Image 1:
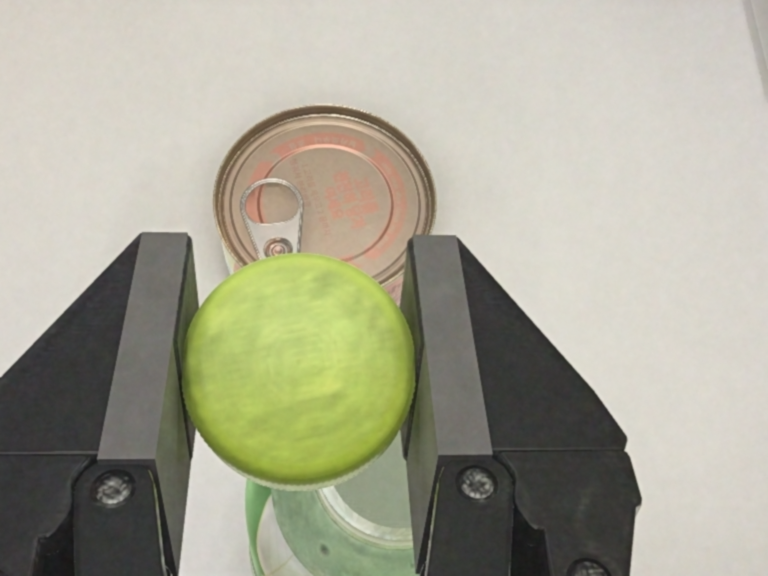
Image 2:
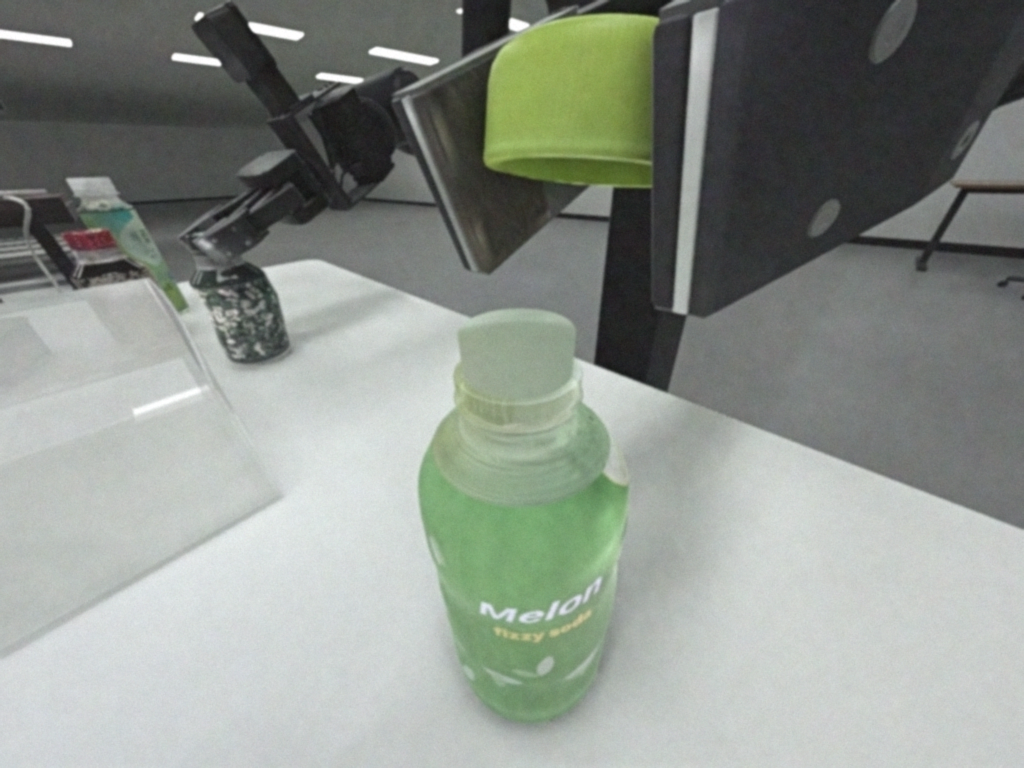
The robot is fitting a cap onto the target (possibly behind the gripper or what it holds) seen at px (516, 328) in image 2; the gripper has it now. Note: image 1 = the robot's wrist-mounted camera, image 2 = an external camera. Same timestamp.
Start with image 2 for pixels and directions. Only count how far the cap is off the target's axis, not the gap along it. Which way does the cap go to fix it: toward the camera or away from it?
Away from the camera, 11.6 mm.
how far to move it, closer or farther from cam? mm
farther, 11.6 mm
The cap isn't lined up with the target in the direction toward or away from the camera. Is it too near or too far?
Too near
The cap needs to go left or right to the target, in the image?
Left
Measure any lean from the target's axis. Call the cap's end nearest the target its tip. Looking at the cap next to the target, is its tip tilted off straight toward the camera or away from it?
Its tip is tilted off toward the camera.
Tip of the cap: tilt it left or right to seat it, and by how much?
Right by 6°
